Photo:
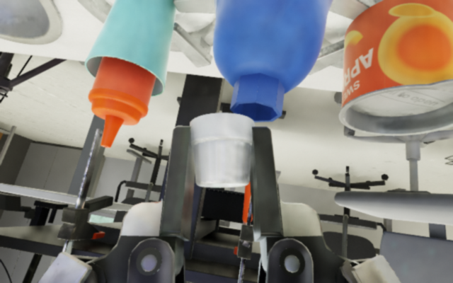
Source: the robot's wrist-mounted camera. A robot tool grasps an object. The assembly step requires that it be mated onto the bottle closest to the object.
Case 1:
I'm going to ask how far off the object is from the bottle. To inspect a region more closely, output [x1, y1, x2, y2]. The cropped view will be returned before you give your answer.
[110, 20, 320, 230]
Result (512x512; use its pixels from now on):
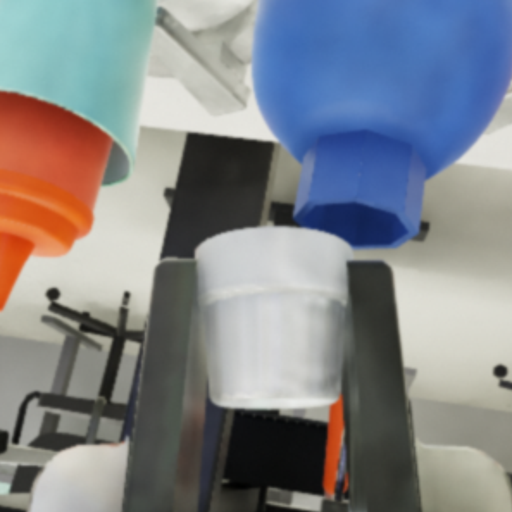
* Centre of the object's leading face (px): (273, 253)
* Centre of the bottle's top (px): (355, 226)
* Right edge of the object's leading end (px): (352, 252)
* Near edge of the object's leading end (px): (273, 223)
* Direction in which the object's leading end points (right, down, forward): [-0.01, -0.96, 0.26]
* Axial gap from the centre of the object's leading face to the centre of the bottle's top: 6 mm
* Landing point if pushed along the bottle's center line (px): (279, 219)
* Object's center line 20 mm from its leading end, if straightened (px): (251, 378)

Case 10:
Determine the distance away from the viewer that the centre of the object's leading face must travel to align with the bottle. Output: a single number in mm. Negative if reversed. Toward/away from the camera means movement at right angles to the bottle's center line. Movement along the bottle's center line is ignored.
-2

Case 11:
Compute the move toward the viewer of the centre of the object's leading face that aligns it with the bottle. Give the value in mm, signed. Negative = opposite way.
2

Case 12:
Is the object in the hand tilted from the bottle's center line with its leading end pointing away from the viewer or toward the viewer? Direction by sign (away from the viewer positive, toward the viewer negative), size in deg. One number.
-1.1

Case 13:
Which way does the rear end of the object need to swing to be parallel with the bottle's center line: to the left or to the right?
Left
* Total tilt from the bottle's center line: 9.9 degrees
